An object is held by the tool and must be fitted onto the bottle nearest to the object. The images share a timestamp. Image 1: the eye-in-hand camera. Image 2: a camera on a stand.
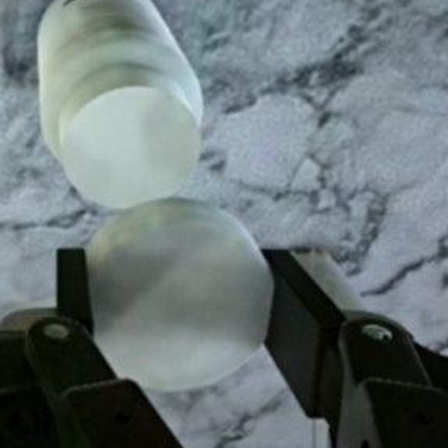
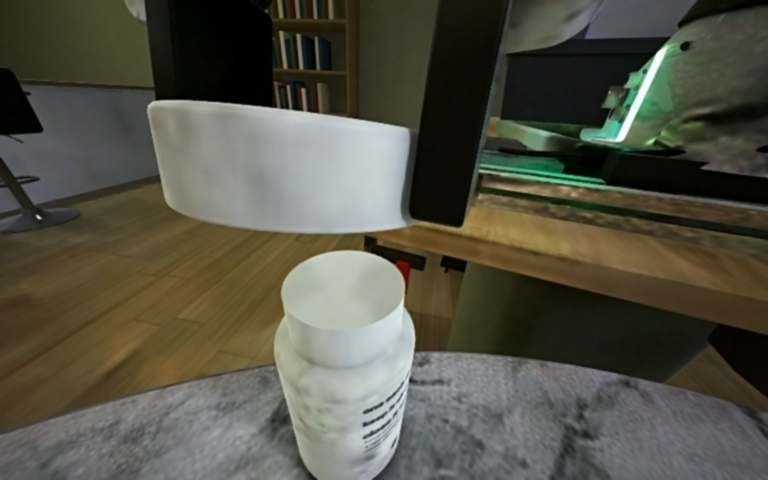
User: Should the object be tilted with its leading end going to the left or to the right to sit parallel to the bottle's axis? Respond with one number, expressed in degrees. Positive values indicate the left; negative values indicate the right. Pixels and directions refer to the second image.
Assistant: -4.5
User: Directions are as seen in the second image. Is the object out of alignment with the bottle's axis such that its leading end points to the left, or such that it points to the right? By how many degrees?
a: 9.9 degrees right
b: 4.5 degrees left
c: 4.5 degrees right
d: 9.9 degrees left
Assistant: b
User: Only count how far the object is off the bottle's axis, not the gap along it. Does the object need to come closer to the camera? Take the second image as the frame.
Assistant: No.
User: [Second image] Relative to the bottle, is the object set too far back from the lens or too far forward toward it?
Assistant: Too far forward toward the lens, 17.3 mm.
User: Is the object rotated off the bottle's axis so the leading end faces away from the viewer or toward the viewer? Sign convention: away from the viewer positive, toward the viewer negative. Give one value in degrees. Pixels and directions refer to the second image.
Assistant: -8.0
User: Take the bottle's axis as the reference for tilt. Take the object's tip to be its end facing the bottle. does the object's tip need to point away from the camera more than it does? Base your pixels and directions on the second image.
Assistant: yes
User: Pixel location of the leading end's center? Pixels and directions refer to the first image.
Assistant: (168, 281)
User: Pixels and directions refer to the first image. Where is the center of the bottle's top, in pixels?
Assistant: (131, 150)
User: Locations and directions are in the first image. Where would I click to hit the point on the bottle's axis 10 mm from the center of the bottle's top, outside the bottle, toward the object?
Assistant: (136, 168)
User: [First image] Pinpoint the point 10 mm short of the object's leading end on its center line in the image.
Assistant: (176, 303)
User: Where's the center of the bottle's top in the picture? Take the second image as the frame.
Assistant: (345, 281)
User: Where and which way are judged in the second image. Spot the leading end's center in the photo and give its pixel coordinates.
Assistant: (319, 196)
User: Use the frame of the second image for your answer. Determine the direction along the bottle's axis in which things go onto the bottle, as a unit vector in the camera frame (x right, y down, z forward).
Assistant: [-0.05, 0.87, 0.49]
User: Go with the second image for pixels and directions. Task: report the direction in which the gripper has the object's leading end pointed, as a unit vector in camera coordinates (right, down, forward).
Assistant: [-0.10, 0.93, 0.35]
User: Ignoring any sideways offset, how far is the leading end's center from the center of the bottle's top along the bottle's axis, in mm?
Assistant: 36.3 mm
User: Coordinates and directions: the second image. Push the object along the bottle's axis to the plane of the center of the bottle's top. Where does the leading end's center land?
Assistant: (329, 322)
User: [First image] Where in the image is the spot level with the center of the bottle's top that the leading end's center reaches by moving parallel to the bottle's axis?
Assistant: (145, 200)
